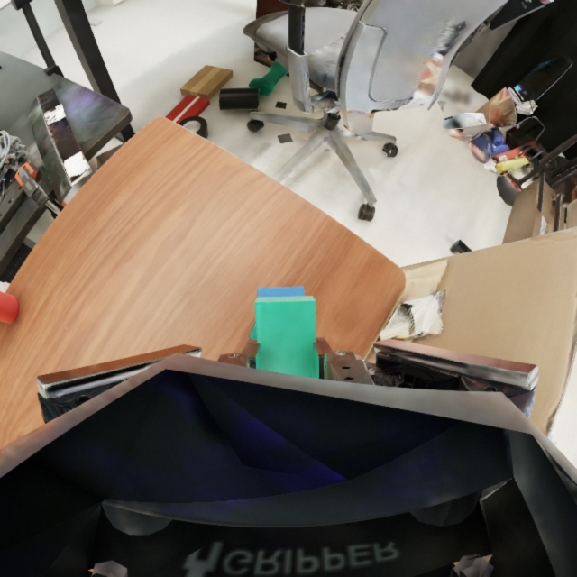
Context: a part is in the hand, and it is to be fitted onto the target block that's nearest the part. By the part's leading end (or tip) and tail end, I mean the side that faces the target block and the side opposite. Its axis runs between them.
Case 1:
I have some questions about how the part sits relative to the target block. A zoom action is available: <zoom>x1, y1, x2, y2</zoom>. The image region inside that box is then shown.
<zoom>150, 230, 420, 500</zoom>
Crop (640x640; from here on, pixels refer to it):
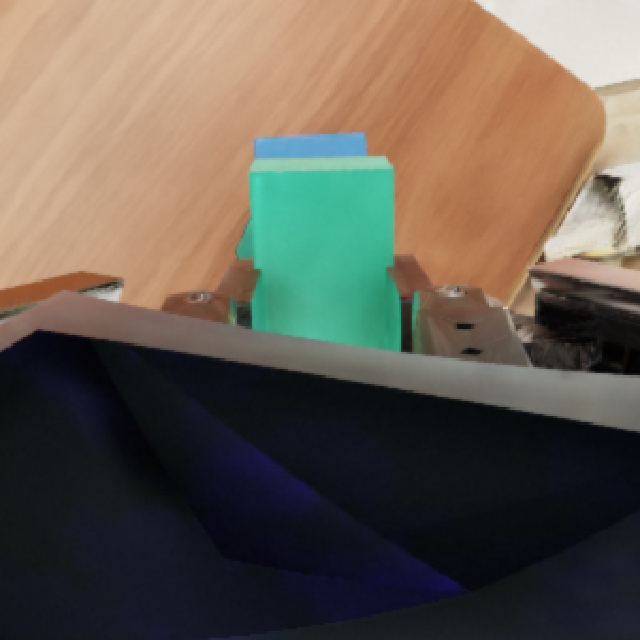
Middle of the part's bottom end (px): (323, 290)
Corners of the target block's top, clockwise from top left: (253, 135), (366, 132), (380, 364), (263, 371)
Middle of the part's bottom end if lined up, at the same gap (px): (323, 243)
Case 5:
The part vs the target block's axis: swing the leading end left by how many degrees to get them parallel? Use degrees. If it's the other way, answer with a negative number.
5.2
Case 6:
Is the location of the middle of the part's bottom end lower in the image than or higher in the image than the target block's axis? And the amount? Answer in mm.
Lower, 10.6 mm
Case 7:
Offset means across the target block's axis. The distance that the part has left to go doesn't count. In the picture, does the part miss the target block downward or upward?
It misses downward in the picture.
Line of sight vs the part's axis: 20.4°
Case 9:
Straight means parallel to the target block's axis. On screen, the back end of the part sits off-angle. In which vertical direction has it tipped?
Down
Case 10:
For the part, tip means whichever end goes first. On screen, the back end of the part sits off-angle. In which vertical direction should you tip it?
Up
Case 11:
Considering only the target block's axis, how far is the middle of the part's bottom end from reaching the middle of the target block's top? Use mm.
Unclear when looking along the axis: probably 8 to 27 mm. A side view would help.
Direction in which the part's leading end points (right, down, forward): [-0.01, -0.14, 0.99]
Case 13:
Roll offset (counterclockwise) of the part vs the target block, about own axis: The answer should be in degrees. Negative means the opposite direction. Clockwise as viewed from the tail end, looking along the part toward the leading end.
-0.5
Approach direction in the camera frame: [-0.11, 0.23, 0.97]
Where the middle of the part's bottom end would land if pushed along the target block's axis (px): (316, 291)
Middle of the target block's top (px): (316, 249)
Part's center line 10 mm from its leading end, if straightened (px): (328, 290)
